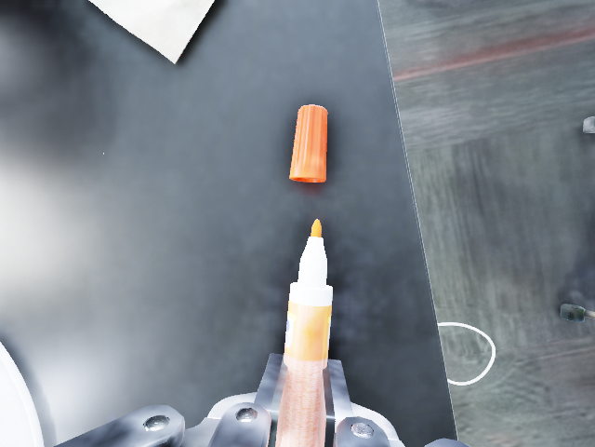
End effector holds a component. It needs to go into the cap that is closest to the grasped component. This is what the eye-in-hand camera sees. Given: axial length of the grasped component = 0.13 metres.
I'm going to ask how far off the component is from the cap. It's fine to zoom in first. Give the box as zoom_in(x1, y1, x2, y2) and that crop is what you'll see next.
zoom_in(240, 140, 400, 300)
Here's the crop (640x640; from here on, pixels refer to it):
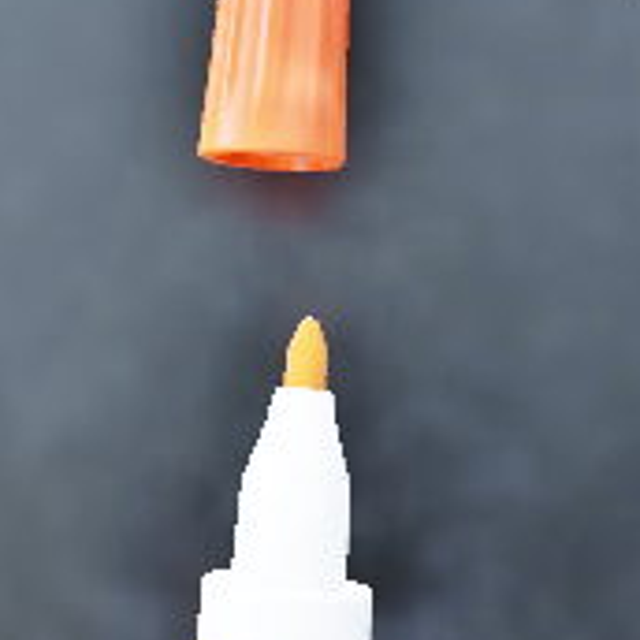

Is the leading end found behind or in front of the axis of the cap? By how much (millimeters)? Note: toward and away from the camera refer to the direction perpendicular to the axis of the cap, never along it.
Hard to tell from this view: probably between 11.0 mm in front and 2.0 mm behind. I'd look again from closer, or from another side.

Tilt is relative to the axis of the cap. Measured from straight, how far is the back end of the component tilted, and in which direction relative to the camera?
6°, toward the camera

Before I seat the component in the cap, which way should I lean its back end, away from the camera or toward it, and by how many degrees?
Away from the camera, by 6 degrees.

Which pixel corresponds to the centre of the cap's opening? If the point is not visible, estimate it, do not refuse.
(270, 161)

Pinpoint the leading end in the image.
(310, 317)

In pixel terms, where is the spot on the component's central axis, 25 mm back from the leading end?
(288, 581)

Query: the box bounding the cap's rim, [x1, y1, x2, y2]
[214, 152, 327, 169]

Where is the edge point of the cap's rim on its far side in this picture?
(271, 168)

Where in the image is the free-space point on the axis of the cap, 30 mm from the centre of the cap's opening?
(247, 463)

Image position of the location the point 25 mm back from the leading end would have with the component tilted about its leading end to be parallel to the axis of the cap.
(289, 576)

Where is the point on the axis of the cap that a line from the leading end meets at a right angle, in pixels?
(258, 312)

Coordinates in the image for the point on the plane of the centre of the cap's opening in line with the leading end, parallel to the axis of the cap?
(323, 159)

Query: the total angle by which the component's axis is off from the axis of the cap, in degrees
6 degrees
